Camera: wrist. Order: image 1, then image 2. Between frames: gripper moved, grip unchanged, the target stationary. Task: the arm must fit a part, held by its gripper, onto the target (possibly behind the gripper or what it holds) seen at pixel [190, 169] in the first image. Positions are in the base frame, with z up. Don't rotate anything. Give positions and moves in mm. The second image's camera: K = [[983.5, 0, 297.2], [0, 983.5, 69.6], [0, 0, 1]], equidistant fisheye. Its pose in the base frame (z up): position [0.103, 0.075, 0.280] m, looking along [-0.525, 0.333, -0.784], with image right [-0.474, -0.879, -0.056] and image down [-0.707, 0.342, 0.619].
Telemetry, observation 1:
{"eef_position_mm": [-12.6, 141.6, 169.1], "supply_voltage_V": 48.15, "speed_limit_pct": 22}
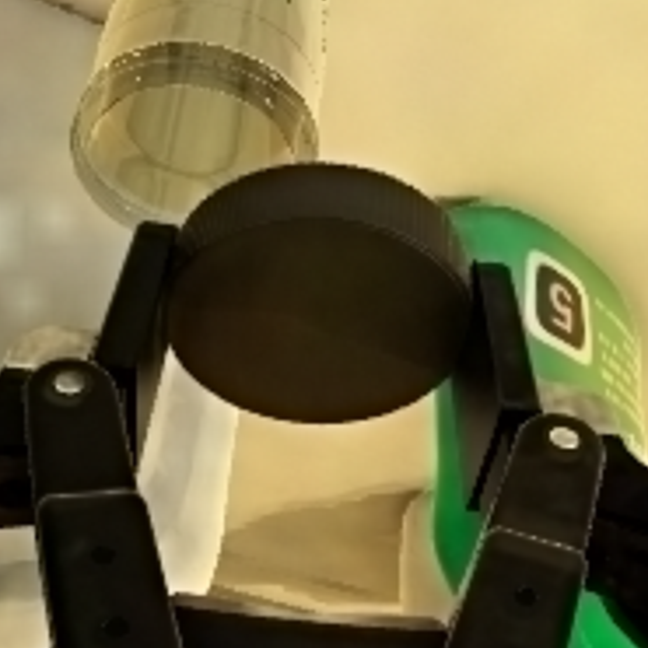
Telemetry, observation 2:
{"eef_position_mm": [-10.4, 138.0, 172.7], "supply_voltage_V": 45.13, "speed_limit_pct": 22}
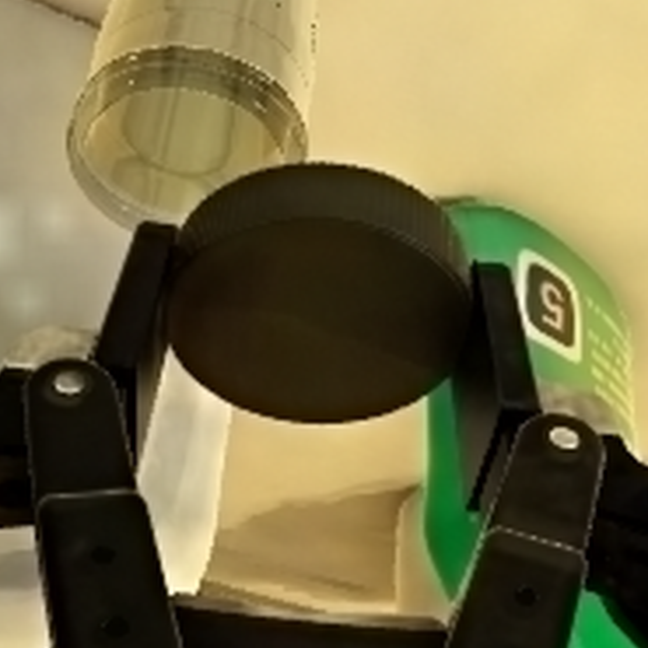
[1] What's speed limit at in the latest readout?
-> 22%
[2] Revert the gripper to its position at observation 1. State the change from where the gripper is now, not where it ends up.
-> [-2.2, 3.6, -3.6]
